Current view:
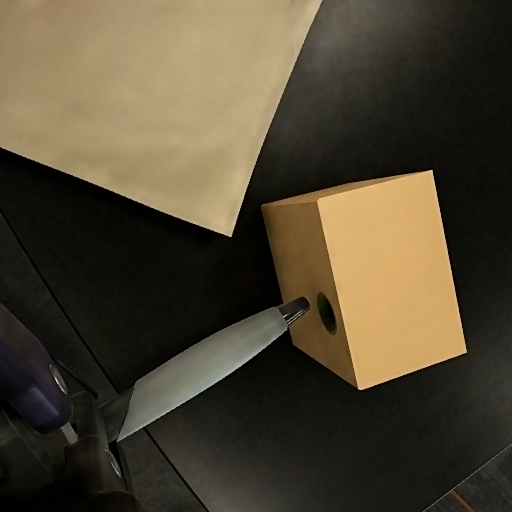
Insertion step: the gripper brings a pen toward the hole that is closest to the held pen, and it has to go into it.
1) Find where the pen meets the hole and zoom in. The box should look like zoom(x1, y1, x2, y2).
zoom(200, 190, 380, 370)
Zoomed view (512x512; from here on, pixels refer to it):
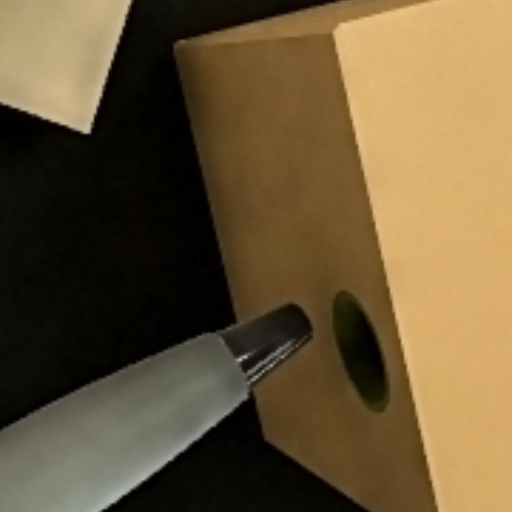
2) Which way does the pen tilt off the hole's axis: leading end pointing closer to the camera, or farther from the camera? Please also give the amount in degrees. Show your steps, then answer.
If it were straight, the pen would be seen about 72° from end-on
It's seen about 72° from end-on
Its back end leans 72 - 72 = 0°
Final answer: 0 degrees
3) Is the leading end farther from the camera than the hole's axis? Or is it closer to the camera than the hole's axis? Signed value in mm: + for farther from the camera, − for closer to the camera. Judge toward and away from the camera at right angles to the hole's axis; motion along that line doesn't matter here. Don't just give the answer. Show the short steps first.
Leading end at (302, 319), hole at (360, 351)
Gap along the axis ≈ 2.8 mm
Pushed straight in, it lands at (329, 311)
Its miss has a component of 16.5 px farther from the camera
Scale that way ≈ 3.58 px/mm
Offset = 16.5 / 3.58 = 4.6 mm
Final answer: 4.6
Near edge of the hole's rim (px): (378, 346)
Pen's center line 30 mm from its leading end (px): (23, 488)
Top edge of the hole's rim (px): (342, 298)
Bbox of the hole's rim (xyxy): [335, 298, 385, 405]
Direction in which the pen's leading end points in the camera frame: [0.84, -0.47, 0.27]
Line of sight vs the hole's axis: 71 degrees
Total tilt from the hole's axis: 14 degrees
